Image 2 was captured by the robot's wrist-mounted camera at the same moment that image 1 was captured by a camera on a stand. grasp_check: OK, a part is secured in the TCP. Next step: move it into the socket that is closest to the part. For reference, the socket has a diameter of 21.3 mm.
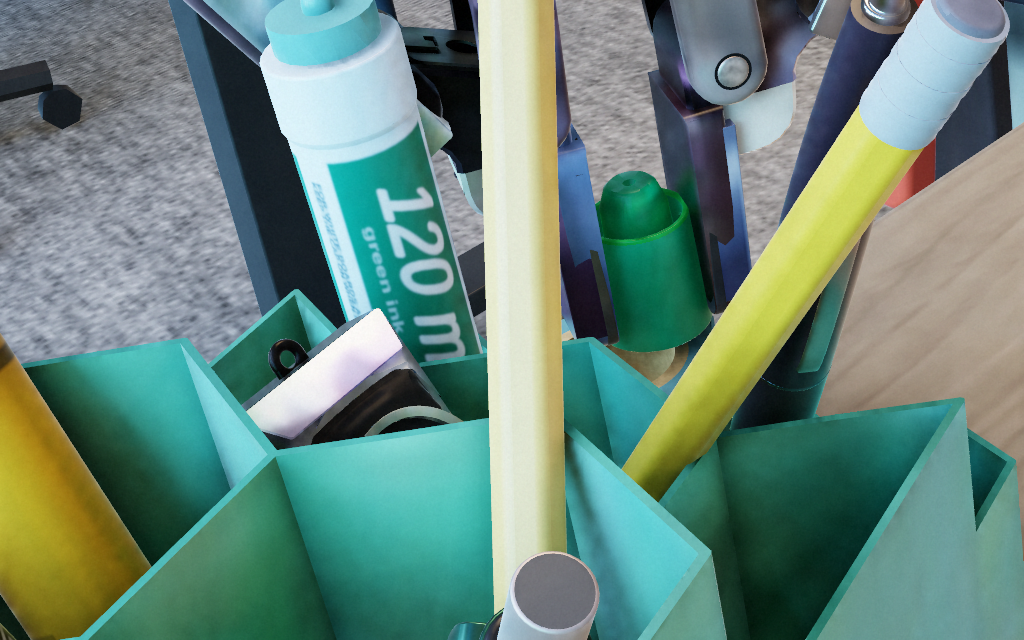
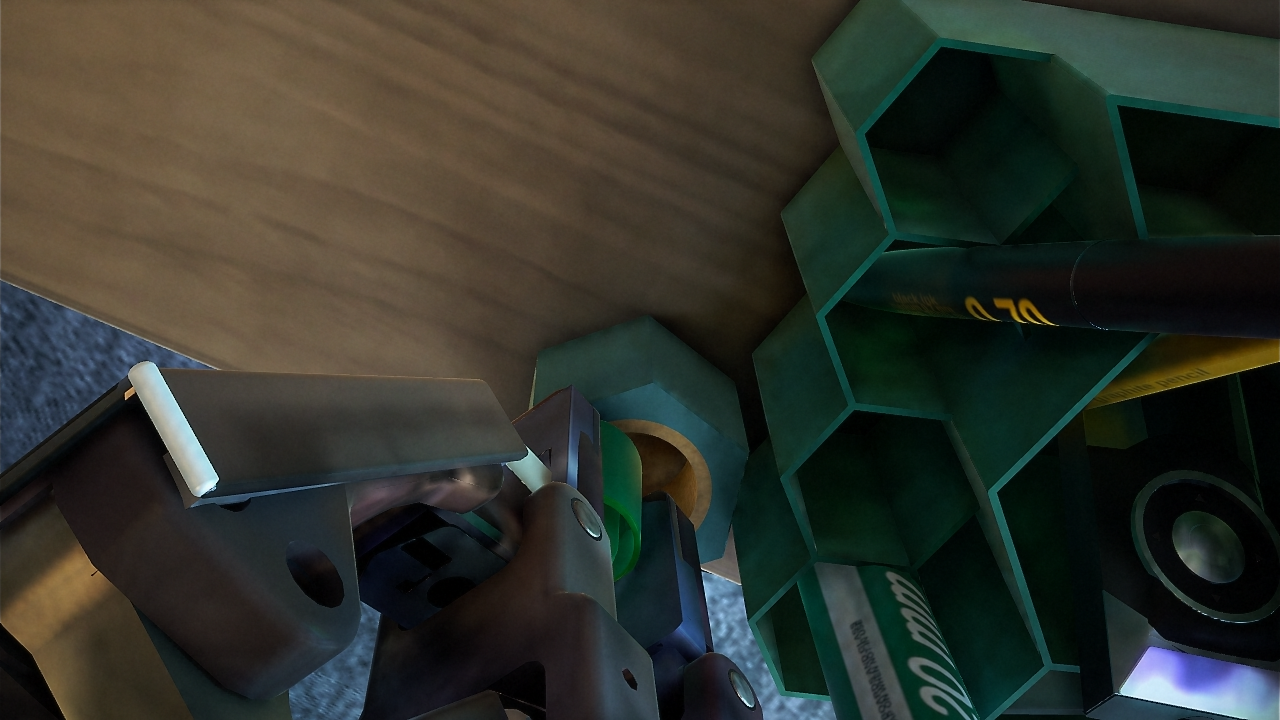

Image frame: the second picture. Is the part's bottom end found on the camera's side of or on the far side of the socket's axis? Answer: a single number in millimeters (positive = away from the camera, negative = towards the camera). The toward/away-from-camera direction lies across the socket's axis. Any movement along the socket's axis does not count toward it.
-5.6
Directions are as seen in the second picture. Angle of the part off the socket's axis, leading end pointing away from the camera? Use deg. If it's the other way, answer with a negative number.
0
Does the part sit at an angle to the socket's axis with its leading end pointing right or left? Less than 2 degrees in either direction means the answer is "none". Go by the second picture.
none
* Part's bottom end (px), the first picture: [656, 320]
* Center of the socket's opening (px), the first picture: [611, 358]
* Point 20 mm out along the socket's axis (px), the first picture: [590, 257]
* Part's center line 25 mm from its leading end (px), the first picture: [630, 191]
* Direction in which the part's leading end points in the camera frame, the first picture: [0.20, 0.82, 0.53]
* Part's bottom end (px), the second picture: [579, 470]
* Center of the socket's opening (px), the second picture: [630, 491]
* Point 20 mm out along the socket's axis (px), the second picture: [632, 563]
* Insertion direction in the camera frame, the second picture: [-0.03, -0.42, 0.90]
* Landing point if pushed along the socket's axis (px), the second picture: [579, 461]
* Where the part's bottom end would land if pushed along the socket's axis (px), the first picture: [658, 334]
